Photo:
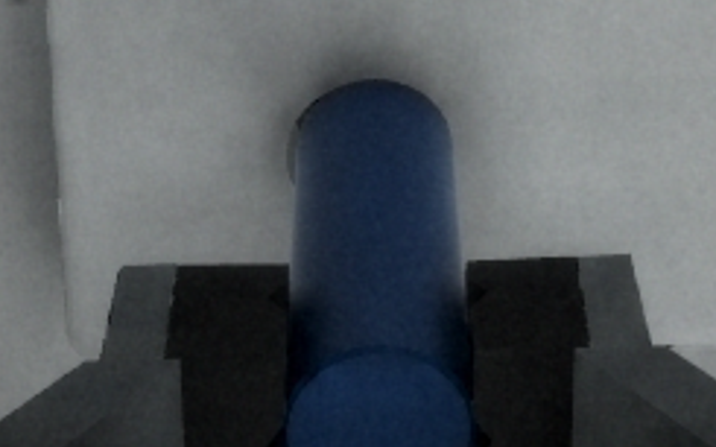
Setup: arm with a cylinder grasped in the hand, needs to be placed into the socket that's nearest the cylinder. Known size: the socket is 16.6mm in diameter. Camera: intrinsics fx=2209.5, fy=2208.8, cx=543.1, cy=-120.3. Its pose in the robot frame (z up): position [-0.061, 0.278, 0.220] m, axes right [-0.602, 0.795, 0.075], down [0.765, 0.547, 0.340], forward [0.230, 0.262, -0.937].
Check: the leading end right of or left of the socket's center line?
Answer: right
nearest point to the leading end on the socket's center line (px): (368, 163)
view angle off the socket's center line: 27.0°
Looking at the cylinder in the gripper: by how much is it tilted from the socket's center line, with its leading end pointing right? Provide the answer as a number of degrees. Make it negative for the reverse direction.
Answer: 0.0
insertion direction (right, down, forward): [-0.07, -0.34, 0.94]
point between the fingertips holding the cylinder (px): (378, 320)
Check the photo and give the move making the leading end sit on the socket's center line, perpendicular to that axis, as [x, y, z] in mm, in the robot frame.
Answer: [1.8, 0.5, 0.0]
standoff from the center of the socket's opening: 1 mm
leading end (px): (374, 147)
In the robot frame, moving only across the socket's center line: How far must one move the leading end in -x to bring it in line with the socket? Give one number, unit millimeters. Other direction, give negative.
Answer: -2
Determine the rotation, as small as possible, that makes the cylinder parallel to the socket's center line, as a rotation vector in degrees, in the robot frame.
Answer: [0, 0, 0]
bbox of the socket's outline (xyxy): [287, 83, 448, 228]
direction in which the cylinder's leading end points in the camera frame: [-0.07, -0.35, 0.93]
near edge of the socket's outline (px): (368, 83)
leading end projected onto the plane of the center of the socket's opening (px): (374, 141)
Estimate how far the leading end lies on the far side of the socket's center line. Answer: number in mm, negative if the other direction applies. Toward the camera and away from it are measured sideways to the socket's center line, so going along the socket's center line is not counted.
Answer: -2
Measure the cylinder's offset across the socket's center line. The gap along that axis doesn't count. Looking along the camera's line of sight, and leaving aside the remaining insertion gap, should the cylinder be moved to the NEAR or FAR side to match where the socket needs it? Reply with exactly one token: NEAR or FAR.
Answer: FAR
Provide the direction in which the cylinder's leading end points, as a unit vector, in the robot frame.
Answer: [-0.01, 0.00, -1.00]
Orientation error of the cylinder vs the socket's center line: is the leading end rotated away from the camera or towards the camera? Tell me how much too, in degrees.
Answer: towards, 0.4°
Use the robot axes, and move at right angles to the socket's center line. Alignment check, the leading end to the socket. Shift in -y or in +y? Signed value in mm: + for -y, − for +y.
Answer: -1
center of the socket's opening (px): (368, 156)
